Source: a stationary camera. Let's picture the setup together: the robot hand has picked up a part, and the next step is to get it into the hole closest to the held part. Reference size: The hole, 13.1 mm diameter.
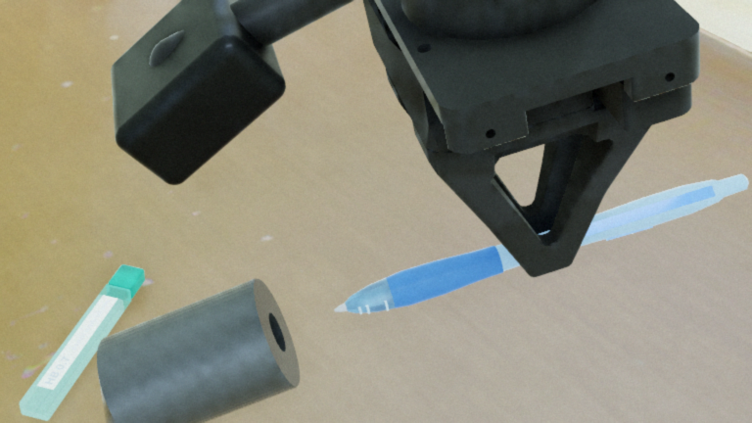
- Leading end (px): (334, 310)
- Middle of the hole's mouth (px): (277, 332)
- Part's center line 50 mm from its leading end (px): (480, 264)
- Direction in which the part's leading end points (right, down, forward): [-0.95, 0.29, -0.06]
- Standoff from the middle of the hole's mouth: 18.6 mm
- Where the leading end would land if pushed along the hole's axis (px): (281, 331)
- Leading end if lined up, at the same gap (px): (331, 311)

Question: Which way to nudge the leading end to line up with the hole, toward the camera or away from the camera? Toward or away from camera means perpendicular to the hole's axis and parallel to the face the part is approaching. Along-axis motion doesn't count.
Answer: Toward

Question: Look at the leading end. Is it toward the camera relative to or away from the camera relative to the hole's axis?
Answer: Away

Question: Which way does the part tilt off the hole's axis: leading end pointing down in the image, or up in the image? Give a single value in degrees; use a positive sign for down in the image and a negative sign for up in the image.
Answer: -4

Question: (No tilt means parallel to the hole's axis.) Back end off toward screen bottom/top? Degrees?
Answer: Toward screen bottom, 4°

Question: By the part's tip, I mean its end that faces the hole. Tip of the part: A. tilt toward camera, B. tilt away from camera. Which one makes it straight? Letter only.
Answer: B
